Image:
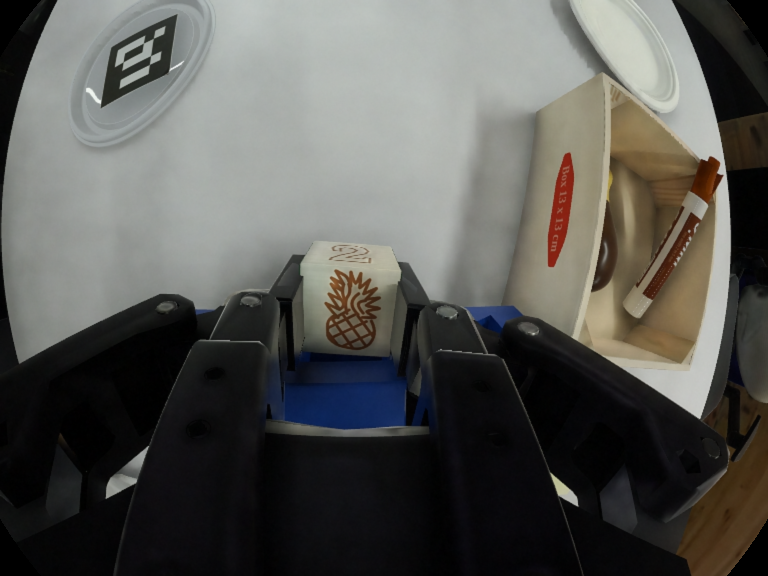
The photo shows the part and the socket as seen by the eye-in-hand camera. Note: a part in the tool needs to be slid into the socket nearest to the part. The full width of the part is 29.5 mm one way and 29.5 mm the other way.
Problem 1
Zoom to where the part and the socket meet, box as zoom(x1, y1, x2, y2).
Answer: zoom(230, 220, 430, 420)
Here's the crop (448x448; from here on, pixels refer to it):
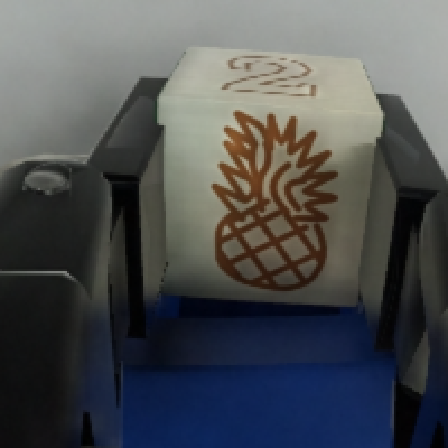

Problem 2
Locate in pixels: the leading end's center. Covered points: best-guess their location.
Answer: (260, 252)

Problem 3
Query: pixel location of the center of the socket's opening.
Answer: (258, 260)

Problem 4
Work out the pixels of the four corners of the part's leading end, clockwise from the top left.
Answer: (181, 205), (344, 217), (360, 309), (155, 296)

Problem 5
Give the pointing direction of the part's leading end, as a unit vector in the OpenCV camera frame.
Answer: [-0.11, 0.93, 0.36]

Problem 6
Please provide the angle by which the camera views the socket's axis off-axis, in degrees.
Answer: 58

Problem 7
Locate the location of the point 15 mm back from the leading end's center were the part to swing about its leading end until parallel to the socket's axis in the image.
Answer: (259, 167)

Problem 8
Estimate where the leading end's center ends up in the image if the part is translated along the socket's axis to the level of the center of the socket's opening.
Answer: (260, 261)

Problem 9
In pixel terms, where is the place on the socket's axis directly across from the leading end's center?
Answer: (258, 252)

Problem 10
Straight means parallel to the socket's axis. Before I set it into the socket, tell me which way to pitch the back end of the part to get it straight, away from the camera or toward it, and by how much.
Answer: Toward the camera by 2°

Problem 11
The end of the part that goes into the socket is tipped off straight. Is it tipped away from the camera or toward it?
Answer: toward

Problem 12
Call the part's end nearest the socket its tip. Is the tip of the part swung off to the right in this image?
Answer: No.

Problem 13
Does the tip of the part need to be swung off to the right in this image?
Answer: Yes.

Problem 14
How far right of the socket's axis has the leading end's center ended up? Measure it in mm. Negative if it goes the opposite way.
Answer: 0
